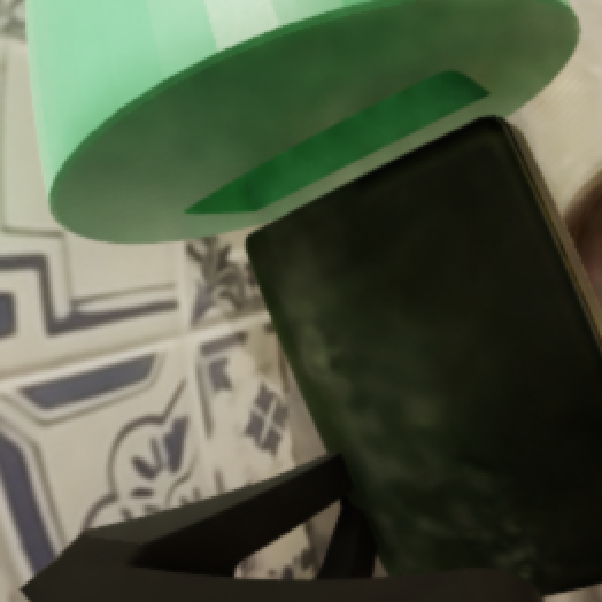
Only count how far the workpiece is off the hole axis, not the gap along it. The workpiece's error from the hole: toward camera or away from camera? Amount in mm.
Away from camera, 3.3 mm.

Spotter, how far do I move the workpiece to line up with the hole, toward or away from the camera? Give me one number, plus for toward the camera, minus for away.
+3.3 mm

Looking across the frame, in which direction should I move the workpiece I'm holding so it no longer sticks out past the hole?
To the left.
